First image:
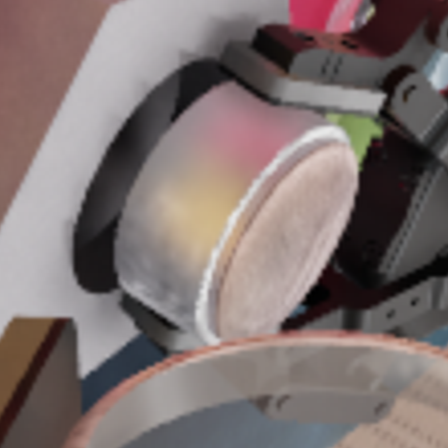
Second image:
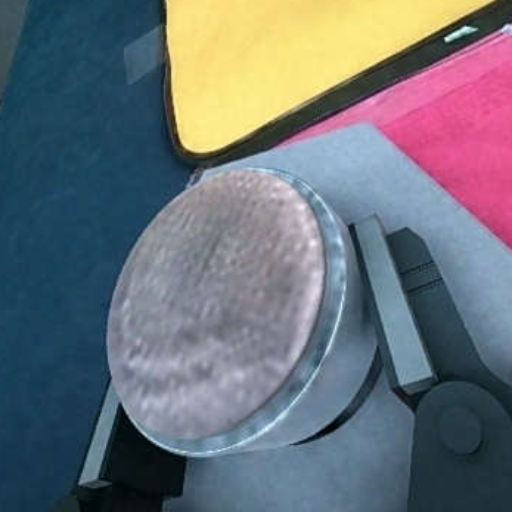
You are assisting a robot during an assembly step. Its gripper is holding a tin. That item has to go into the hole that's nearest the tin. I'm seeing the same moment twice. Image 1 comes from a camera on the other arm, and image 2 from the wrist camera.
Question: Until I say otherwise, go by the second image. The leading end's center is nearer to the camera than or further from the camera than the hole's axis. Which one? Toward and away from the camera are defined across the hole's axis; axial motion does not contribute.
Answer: Nearer
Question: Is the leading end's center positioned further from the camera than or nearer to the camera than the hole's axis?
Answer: Nearer
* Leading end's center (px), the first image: [196, 188]
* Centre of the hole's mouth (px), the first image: [156, 178]
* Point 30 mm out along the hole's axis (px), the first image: [261, 239]
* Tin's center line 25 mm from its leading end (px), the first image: [281, 240]
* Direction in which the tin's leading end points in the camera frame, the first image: [-0.81, -0.43, 0.39]
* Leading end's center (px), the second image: [272, 310]
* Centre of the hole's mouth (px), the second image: [281, 312]
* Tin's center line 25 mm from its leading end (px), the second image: [212, 284]
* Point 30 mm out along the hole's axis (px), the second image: [217, 294]
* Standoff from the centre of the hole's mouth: 9.8 mm
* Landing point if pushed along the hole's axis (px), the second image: [288, 315]
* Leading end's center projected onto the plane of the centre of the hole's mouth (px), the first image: [163, 169]
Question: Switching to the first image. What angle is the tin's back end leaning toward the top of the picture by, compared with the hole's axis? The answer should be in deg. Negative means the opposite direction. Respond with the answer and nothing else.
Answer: -1.3
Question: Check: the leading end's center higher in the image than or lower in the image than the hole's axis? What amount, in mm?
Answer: Higher, 2.6 mm
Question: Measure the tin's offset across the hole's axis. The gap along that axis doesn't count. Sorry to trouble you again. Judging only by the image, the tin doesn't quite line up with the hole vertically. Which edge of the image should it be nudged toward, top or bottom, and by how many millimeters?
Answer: Bottom, 2.6 mm
